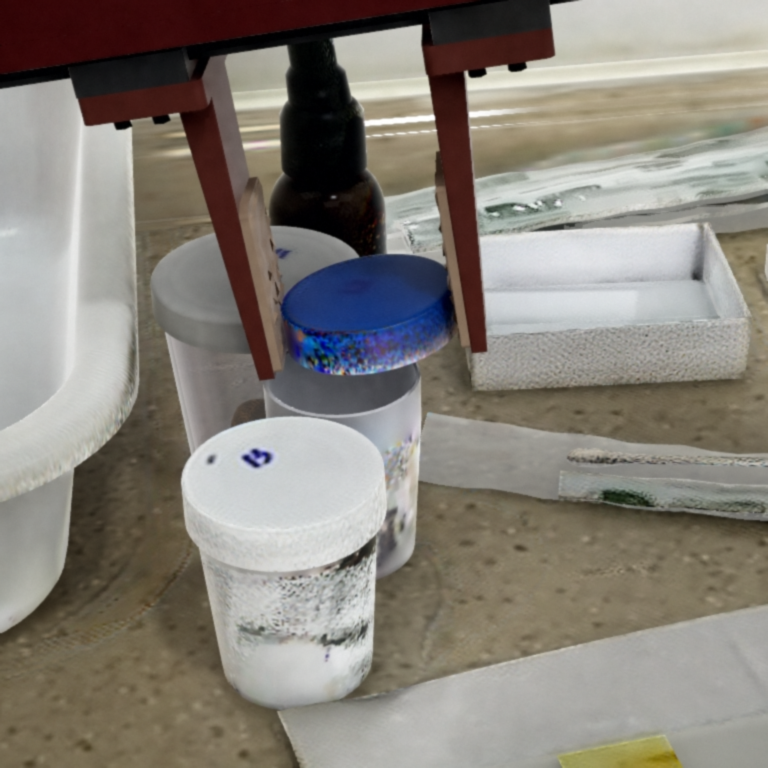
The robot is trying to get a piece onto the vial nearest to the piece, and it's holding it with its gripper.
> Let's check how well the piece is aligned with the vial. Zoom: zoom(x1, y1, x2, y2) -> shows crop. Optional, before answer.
zoom(110, 130, 560, 580)
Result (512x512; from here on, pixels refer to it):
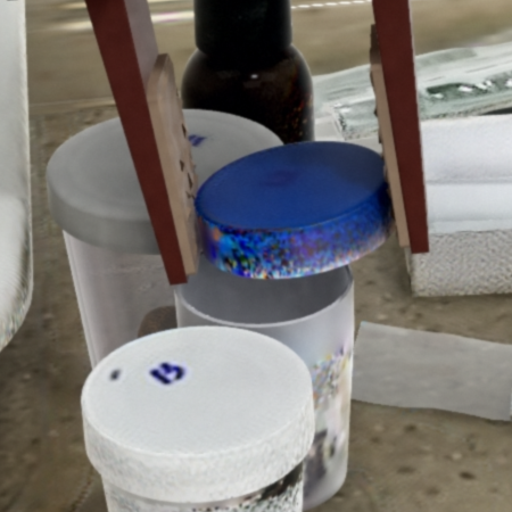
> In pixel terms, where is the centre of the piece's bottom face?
(300, 230)
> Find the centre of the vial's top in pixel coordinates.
(263, 277)
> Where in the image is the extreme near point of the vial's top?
(264, 326)
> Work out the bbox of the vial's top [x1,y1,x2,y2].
[174, 234, 351, 325]
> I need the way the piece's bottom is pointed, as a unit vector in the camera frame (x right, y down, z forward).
[0.16, 0.86, 0.47]
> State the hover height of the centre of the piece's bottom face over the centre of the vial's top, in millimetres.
10.2 mm
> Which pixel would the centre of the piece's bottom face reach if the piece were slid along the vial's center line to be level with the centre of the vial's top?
(302, 273)
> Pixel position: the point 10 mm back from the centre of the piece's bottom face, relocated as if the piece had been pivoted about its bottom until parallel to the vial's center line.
(298, 186)
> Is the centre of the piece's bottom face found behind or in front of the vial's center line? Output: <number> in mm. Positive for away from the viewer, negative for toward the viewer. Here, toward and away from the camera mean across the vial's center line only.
1.0
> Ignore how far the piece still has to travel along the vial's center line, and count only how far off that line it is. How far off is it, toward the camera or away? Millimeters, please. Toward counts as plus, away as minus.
-1.0 mm
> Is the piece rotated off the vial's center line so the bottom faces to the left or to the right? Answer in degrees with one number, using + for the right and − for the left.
7
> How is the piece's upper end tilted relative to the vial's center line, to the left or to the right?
left
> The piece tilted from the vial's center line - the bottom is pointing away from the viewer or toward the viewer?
toward
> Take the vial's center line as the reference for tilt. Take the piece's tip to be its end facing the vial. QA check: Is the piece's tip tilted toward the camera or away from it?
The tip is tilted 3° toward the camera.
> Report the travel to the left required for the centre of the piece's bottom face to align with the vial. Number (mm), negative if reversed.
8.0
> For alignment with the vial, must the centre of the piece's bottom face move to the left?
yes
